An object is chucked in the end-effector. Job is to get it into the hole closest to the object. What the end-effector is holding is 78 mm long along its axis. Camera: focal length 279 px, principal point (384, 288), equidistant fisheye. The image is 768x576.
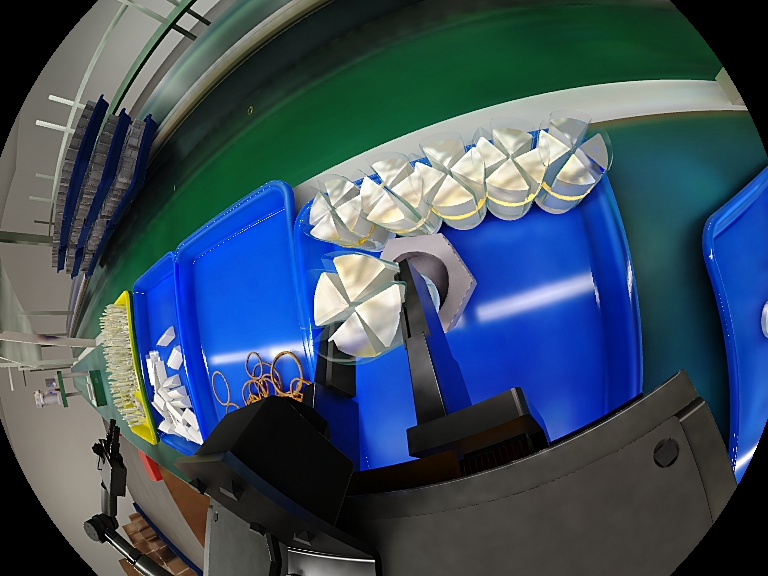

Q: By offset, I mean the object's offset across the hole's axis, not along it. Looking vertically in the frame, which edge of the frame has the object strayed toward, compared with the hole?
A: The bottom edge
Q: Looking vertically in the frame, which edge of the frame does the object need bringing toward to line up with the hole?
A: The top edge
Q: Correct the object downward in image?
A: No
